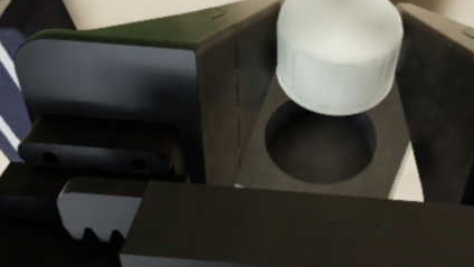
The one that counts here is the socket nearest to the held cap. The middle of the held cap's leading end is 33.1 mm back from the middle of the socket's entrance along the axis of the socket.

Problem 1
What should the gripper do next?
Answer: Move the held cap 0.0024 m left and 0.0020 m to the far side. Then guide it straight in.
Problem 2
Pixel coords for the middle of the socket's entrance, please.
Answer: (320, 135)
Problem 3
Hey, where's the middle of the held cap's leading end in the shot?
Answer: (335, 70)
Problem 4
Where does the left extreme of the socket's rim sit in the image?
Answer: (264, 130)
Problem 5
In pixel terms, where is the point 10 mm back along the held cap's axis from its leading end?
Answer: (337, 44)
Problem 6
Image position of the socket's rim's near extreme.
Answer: (315, 184)
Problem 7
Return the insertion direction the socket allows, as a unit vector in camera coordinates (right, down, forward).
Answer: [-0.05, 0.69, 0.72]
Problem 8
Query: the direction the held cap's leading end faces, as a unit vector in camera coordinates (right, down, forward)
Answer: [-0.06, 0.68, 0.74]
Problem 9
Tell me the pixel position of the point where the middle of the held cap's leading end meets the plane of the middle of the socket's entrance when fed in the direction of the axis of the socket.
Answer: (327, 141)
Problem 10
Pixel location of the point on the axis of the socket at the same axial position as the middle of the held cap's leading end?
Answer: (326, 64)
